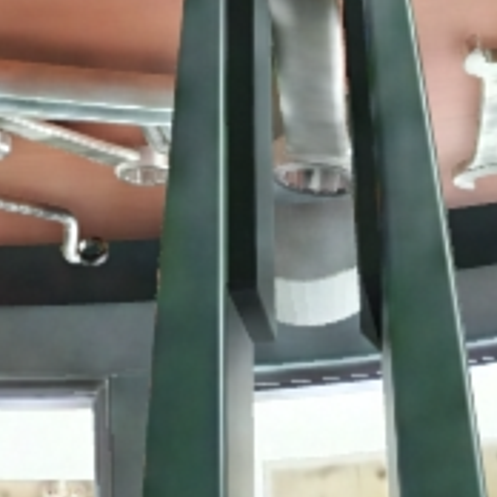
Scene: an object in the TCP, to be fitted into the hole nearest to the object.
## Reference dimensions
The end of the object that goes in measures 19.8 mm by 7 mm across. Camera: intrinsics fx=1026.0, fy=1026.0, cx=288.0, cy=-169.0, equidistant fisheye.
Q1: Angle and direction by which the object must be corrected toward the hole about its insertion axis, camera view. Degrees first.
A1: 12° counterclockwise

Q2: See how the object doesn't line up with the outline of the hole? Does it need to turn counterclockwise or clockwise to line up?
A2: counterclockwise

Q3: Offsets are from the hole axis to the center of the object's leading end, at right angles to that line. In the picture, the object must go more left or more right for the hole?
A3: More left

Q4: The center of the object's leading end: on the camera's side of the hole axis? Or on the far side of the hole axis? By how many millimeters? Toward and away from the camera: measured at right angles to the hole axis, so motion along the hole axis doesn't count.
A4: 3 mm to the camera's side

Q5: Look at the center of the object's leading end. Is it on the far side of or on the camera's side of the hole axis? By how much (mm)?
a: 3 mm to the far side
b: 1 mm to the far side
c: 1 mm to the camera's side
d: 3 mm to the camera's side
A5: d

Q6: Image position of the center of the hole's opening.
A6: (300, 179)

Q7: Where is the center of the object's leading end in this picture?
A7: (320, 181)

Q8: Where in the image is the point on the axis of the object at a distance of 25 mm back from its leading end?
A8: (315, 136)

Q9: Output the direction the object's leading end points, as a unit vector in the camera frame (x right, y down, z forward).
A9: [0.06, 0.63, 0.77]

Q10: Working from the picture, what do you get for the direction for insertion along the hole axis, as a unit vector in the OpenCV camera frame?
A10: [0.05, 0.63, 0.78]

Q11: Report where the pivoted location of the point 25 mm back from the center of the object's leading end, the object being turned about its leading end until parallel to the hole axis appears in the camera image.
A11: (317, 137)

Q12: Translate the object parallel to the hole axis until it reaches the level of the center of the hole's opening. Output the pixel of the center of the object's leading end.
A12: (320, 188)
